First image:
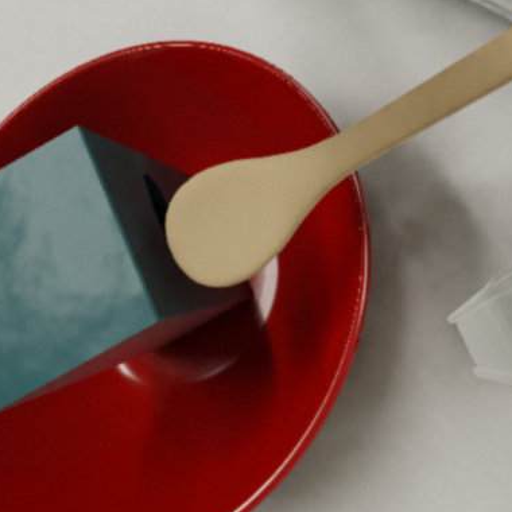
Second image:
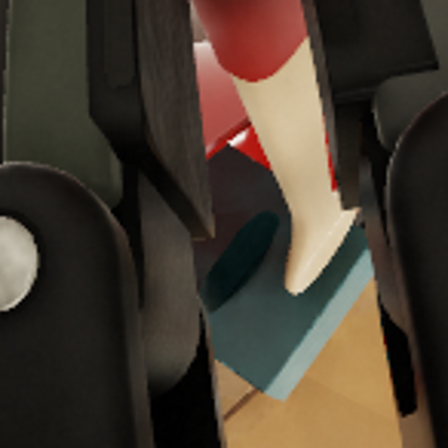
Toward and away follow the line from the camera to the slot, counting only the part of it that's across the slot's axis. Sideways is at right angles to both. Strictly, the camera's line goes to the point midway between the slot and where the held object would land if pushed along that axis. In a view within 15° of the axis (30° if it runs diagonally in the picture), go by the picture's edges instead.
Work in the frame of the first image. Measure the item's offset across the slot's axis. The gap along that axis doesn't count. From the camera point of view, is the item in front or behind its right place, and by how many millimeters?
In front, 23.3 mm

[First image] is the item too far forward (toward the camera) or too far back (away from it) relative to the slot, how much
too far forward, 23.3 mm

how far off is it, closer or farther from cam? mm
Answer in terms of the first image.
closer, 23.3 mm

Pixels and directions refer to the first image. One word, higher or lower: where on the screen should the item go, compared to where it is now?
higher
